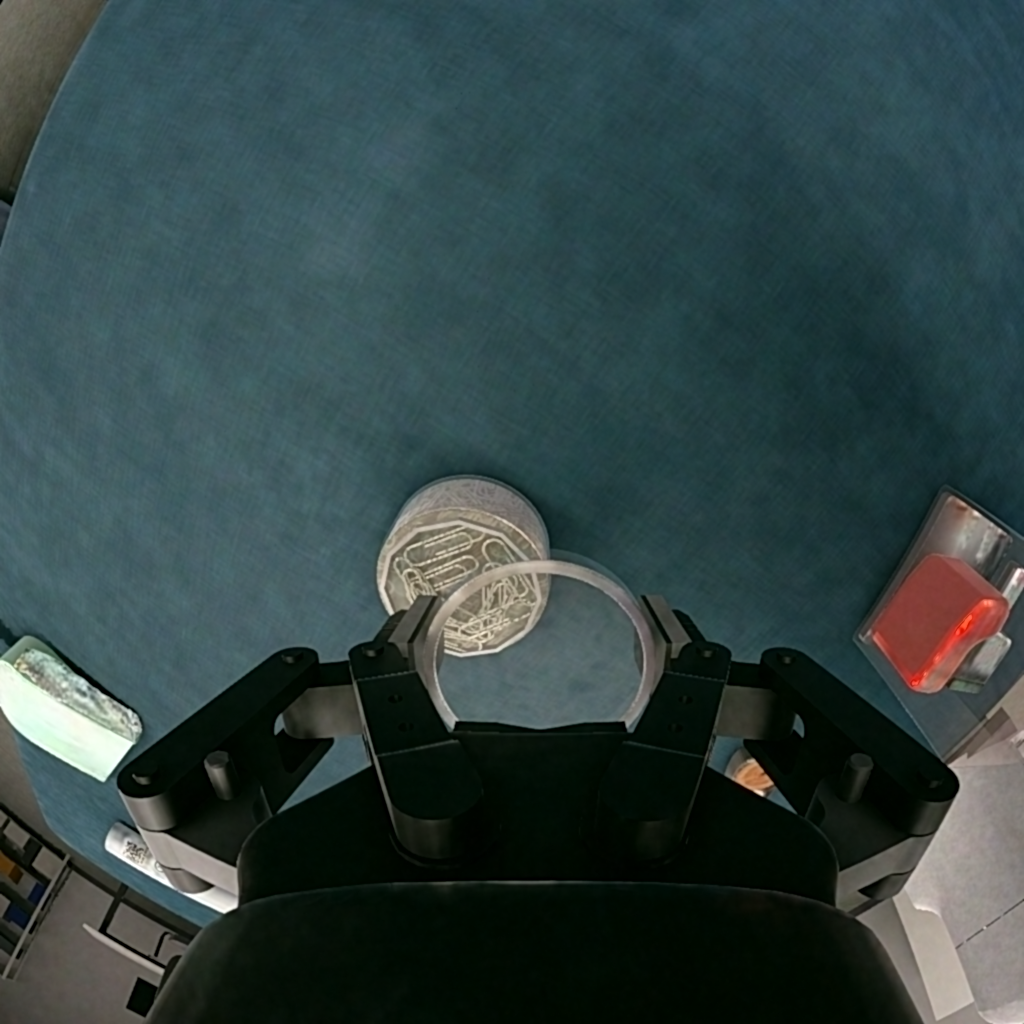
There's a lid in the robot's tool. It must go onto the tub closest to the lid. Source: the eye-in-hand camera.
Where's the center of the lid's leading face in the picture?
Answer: (539, 652)

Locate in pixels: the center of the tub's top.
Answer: (459, 594)

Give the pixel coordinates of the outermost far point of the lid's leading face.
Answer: (525, 738)

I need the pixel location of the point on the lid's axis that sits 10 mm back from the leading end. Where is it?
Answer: (539, 669)

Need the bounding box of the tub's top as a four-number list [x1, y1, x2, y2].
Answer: [380, 520, 541, 656]

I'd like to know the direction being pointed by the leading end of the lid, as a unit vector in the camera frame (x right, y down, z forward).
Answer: [0.05, -0.19, 0.98]

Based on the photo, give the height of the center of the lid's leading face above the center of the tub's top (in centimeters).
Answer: 2.96 cm

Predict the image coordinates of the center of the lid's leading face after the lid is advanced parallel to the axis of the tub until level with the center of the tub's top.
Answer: (538, 594)

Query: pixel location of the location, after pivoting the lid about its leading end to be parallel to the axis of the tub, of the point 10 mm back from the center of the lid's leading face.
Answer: (539, 676)

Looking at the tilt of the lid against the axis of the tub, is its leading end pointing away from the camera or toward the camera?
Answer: away

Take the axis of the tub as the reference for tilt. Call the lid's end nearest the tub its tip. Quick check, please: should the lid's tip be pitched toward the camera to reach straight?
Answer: Yes

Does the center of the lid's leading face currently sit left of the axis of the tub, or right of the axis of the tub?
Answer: right

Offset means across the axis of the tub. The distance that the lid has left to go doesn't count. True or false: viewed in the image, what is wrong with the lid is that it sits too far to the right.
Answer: True

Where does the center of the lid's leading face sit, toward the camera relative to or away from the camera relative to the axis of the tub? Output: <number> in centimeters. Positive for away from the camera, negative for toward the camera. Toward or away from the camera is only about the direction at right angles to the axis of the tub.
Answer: -0.35

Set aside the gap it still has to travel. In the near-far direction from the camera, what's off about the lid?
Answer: It's too near the camera.

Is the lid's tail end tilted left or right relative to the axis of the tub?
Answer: left
